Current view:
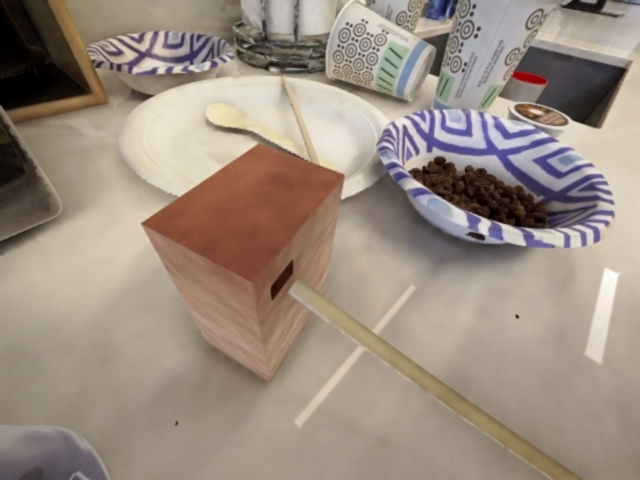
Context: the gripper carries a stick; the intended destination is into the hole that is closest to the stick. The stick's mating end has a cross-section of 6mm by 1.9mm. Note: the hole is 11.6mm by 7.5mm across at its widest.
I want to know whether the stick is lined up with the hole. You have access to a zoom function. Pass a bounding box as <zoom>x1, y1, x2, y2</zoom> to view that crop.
<zoom>240, 230, 370, 360</zoom>
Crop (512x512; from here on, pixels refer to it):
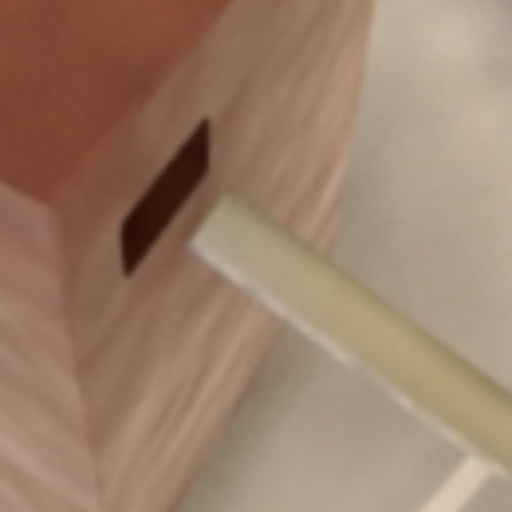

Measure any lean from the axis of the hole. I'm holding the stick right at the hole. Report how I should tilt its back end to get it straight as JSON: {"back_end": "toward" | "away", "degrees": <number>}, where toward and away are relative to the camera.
{"back_end": "toward", "degrees": 19}

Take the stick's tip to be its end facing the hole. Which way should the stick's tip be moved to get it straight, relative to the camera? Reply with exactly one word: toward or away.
away

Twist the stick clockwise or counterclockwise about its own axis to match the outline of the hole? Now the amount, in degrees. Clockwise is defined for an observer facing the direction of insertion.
clockwise, 6°

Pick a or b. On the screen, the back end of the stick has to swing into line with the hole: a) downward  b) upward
b

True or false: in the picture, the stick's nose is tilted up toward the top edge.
True
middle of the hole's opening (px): (167, 196)
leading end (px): (206, 215)
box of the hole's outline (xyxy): [119, 111, 209, 282]
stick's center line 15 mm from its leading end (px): (375, 327)
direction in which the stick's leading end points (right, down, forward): [-0.83, -0.56, -0.04]
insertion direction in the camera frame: [-0.88, -0.39, 0.26]
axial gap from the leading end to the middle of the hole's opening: 3 mm
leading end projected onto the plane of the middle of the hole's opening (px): (170, 196)
